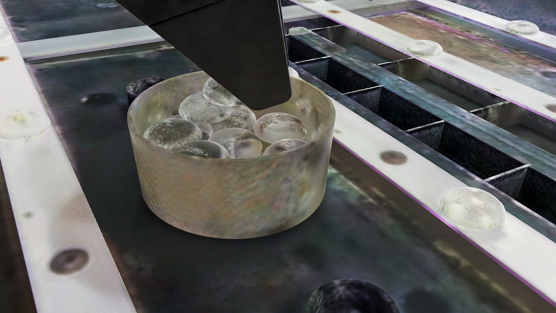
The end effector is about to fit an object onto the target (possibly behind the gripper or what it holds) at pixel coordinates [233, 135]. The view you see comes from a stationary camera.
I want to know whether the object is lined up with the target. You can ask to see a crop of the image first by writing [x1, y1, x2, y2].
[180, 60, 280, 160]
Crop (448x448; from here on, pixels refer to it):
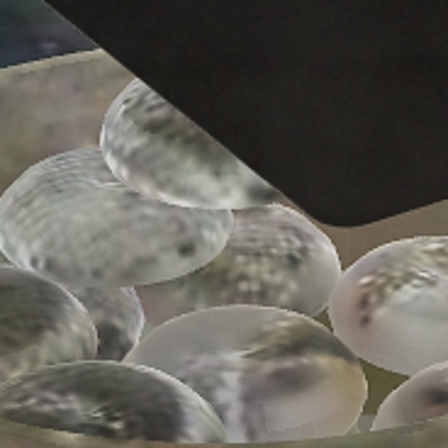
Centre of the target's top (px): (239,339)
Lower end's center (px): (232,146)
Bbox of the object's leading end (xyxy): [102, 86, 362, 211]
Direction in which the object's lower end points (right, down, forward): [0.01, 0.82, 0.58]
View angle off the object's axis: 62°
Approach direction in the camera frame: [-0.02, 0.85, 0.52]
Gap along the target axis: 11.1 mm
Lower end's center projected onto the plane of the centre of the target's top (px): (236,309)

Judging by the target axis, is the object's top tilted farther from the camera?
No

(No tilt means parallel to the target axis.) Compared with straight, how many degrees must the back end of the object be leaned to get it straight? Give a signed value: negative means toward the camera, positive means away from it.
+4°

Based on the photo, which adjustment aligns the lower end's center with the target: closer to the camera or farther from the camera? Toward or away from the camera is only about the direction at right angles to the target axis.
Closer

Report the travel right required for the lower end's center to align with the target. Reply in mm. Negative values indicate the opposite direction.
0.1

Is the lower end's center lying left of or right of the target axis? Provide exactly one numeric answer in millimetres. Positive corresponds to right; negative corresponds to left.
-0.1

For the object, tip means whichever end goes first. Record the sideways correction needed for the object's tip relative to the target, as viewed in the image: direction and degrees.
Left, 2°

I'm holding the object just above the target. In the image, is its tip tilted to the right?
Yes
